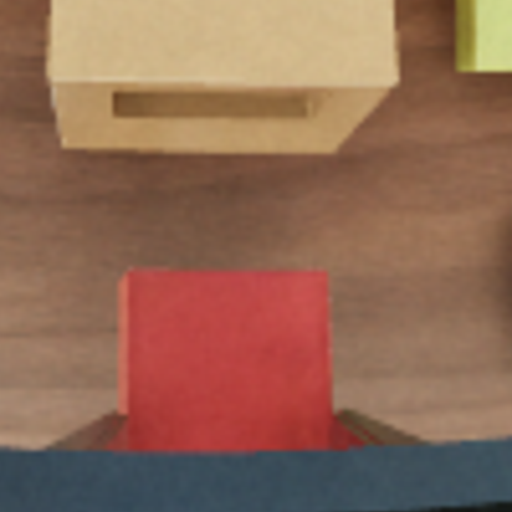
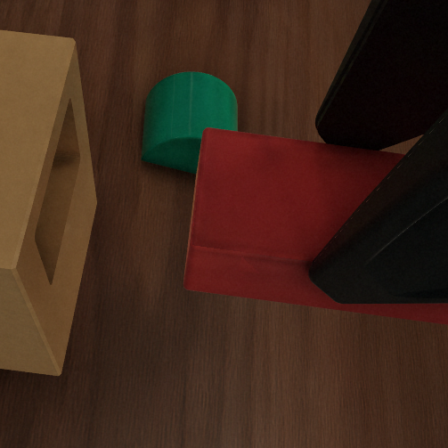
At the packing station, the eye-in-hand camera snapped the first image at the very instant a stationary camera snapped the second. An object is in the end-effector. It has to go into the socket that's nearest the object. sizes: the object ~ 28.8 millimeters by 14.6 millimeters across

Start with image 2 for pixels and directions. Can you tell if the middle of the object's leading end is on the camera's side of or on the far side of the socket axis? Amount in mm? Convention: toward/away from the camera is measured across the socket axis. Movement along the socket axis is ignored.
far side, 0.5 mm
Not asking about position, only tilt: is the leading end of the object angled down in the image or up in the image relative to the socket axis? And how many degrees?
up, 1°
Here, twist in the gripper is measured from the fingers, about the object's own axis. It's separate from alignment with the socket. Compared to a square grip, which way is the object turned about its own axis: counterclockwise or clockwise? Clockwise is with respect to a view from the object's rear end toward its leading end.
clockwise
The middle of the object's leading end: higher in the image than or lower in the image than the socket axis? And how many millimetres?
higher, 0.2 mm
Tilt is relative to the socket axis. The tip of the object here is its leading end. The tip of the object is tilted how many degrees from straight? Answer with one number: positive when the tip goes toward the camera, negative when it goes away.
+2°
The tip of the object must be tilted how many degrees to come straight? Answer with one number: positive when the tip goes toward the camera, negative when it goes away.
-2°
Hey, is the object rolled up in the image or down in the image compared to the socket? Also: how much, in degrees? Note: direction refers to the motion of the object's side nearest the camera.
up, 4°
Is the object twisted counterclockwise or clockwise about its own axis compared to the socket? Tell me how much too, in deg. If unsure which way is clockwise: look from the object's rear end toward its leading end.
clockwise, 4°
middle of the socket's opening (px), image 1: (218, 106)
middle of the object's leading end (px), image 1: (222, 272)
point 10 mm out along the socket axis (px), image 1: (218, 171)
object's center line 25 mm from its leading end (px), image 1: (223, 441)
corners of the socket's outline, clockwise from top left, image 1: (112, 89), (332, 92), (313, 120), (112, 117)
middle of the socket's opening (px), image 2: (60, 192)
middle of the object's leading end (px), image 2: (192, 207)
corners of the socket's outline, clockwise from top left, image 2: (70, 93), (80, 159), (50, 288), (33, 237)
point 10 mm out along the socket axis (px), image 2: (112, 199)
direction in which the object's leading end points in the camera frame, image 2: [-0.99, -0.13, -0.01]
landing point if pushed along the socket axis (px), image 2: (61, 191)
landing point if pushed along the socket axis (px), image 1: (221, 106)
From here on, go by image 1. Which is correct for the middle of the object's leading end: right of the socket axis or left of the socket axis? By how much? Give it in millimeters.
right, 0.4 mm
